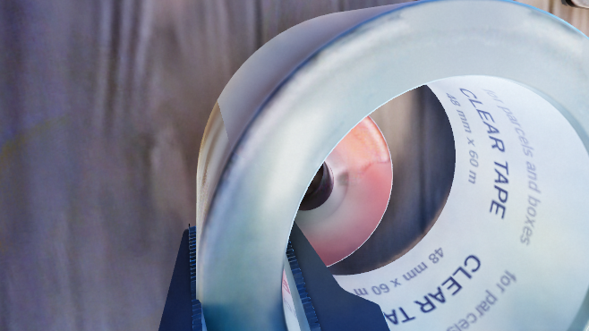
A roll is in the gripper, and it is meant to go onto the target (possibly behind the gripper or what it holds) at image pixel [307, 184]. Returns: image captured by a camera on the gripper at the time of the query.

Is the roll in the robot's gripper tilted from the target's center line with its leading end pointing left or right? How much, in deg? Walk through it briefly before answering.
Leading end at (357, 169)
50 mm back along its center line: (430, 231)
If it were straight, that would be at (428, 228)
The difference has a component of 2.2 px right
At about 3.6 px/mm, that's 2.2 / 3.6 = 0.6 mm
Its rear end leans asin(0.6 / 50) = 1° that way, so its leading end points left
So: Left, 1°
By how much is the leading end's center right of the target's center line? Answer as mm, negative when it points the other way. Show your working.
Leading end at (357, 169), target at (307, 184)
Gap along the axis ≈ 2.6 mm
Pushed straight on, it lands at (355, 167)
Its miss has a component of 47.3 px right
Scale that way ≈ 2.59 px/mm
Offset = 47.3 / 2.59 = 18.3 mm
So: 18.3
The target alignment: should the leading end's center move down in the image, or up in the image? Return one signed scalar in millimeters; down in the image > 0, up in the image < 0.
5.3
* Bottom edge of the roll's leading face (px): (355, 316)
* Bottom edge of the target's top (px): (307, 273)
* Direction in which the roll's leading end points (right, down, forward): [-0.23, -0.10, 0.97]
